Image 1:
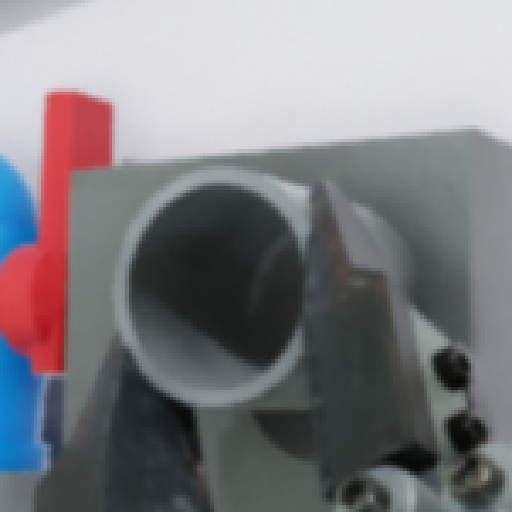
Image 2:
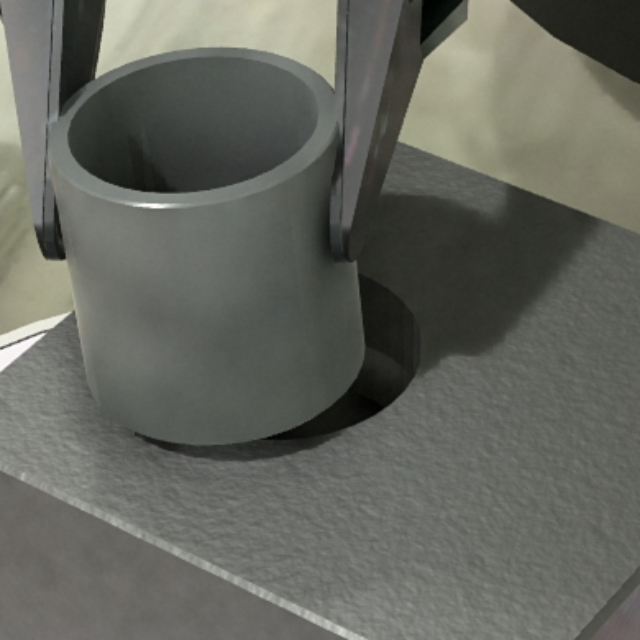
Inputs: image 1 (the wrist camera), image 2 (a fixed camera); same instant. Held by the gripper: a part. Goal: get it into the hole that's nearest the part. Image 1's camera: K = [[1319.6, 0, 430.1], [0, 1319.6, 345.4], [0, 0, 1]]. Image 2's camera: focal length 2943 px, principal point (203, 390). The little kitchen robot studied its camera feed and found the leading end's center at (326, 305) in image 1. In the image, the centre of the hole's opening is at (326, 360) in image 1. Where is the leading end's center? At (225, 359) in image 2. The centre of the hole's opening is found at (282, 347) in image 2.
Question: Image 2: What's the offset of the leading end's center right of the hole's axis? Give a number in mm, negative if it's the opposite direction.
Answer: -7

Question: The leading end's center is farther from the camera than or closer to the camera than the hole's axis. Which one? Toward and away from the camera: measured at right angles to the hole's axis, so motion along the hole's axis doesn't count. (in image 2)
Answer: Closer

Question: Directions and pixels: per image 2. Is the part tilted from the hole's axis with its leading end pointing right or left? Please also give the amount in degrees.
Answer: 3° right

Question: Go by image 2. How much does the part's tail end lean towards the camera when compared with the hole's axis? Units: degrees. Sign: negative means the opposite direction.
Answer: -3

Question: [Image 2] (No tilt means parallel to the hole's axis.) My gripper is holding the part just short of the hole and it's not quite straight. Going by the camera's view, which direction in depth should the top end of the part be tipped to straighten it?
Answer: Toward the camera
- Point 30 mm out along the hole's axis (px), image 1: (212, 350)
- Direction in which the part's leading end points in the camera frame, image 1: [0.39, 0.05, 0.92]
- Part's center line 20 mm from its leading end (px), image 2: (206, 219)
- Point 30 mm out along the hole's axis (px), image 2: (272, 143)
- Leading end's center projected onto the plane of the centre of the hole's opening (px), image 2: (227, 380)
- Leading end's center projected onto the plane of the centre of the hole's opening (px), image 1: (336, 306)

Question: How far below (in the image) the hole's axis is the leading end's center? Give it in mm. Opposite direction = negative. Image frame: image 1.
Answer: -9
